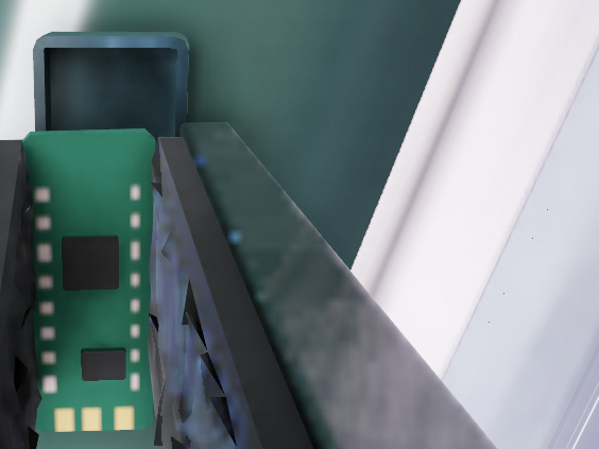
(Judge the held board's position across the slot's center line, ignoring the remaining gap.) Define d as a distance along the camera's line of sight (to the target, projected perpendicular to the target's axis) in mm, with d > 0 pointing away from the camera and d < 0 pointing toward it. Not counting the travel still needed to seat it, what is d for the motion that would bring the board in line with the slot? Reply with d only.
-3.3
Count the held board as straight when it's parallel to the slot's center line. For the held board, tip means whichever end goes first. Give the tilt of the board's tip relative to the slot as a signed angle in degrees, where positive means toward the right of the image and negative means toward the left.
-10°
